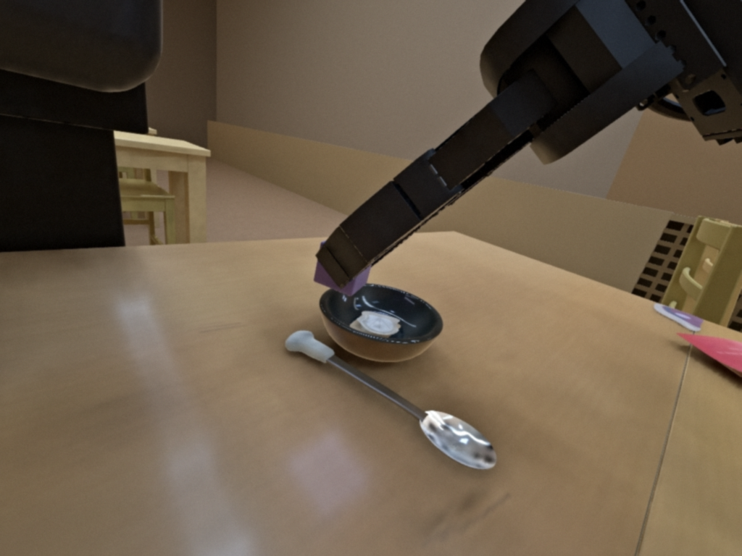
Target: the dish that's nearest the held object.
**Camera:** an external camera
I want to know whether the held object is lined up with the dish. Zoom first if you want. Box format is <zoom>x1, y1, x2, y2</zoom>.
<zoom>160, 100, 520, 460</zoom>
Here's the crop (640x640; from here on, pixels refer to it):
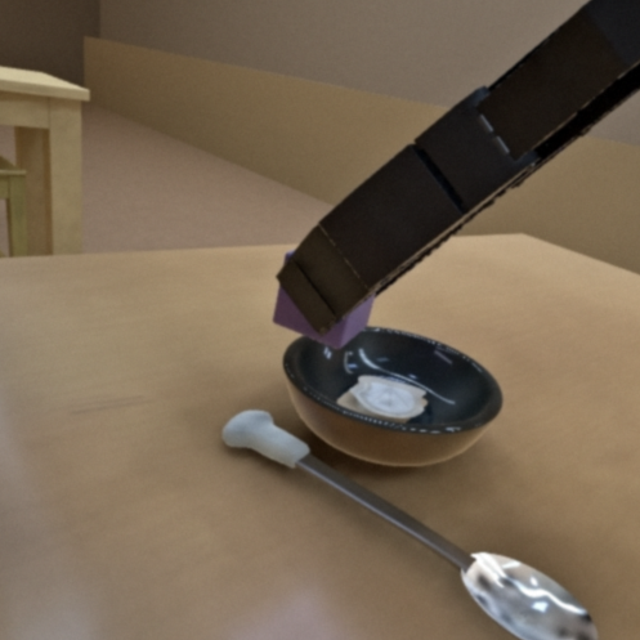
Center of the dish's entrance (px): (393, 369)
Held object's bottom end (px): (321, 325)
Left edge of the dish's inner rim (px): (296, 351)

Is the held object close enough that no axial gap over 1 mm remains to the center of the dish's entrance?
No
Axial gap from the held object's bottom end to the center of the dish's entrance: 20.1 mm
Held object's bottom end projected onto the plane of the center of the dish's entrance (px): (314, 369)

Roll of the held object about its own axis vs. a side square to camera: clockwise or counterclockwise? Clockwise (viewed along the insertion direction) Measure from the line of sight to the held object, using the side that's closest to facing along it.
Clockwise

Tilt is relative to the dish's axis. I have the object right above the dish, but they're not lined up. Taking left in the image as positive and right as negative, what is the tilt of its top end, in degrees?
-4°

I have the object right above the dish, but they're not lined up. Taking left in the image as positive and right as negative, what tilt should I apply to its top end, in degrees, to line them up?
4°

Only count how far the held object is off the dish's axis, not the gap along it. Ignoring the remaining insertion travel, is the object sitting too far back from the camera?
No.

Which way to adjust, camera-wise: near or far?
Far.

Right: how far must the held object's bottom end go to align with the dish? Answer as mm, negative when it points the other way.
32.9
